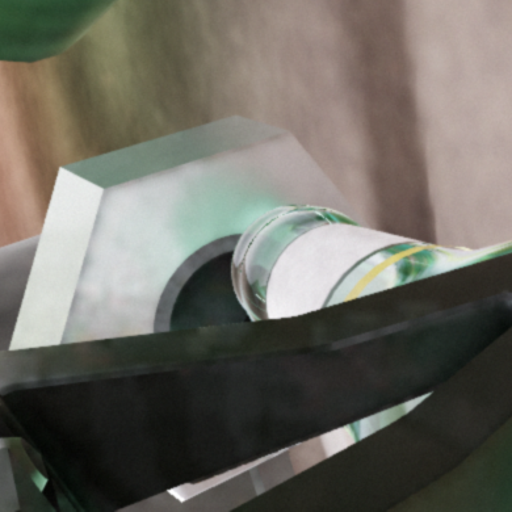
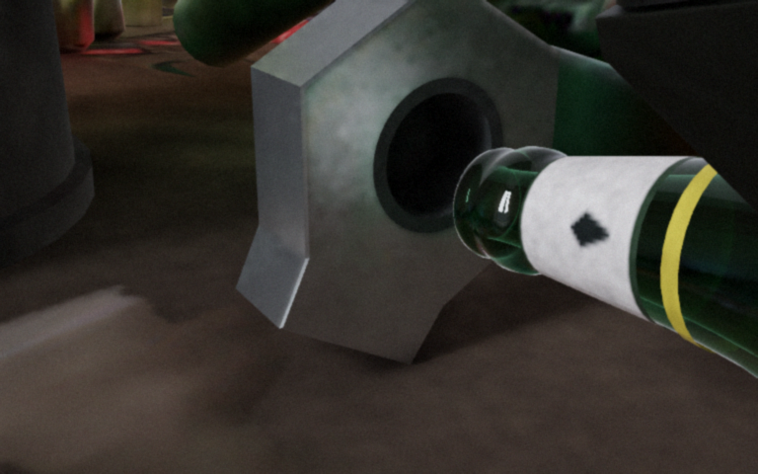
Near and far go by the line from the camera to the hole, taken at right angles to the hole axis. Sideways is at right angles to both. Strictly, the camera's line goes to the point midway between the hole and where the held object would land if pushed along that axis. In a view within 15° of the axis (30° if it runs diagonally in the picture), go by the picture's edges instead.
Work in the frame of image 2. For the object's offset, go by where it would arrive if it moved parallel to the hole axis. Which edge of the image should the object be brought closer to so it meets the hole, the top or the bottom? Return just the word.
top
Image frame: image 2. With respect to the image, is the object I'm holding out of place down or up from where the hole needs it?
down
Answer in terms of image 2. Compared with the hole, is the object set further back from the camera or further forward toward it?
Further back
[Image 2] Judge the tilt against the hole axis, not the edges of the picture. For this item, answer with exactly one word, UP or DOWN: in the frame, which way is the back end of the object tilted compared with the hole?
UP
